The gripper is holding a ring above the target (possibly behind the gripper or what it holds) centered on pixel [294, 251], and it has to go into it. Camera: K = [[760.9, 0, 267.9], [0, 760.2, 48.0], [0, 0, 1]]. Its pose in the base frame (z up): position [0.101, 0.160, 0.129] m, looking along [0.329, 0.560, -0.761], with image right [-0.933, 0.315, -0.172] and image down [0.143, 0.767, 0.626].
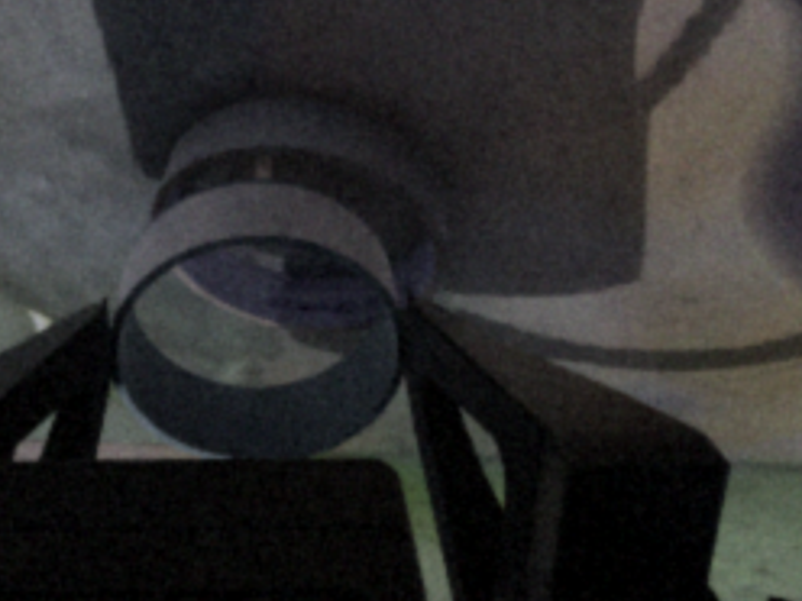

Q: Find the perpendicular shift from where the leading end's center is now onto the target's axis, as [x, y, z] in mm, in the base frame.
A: [-4.0, 7.5, 0.0]
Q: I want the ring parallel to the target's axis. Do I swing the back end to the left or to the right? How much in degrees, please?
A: left, 9°
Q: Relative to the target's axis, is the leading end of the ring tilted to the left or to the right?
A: left
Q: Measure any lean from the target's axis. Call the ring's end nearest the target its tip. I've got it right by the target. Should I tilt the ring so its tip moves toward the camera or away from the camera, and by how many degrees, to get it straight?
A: Tip toward the camera, 18°
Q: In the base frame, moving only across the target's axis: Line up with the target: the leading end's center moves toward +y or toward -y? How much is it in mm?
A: +y, 7.5 mm
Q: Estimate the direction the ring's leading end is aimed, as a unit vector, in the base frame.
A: [0.27, 0.21, -0.94]
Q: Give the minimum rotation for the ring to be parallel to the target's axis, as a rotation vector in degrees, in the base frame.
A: [-12, 16, 0]
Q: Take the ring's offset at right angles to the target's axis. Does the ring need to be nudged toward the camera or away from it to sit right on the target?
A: Away from it
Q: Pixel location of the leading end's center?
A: [257, 292]
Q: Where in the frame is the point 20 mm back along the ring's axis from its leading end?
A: [258, 360]
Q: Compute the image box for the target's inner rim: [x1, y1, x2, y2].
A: [161, 157, 433, 327]
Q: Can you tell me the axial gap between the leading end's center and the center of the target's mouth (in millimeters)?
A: 16.6 mm
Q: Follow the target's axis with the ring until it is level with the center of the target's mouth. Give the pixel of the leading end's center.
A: [269, 232]
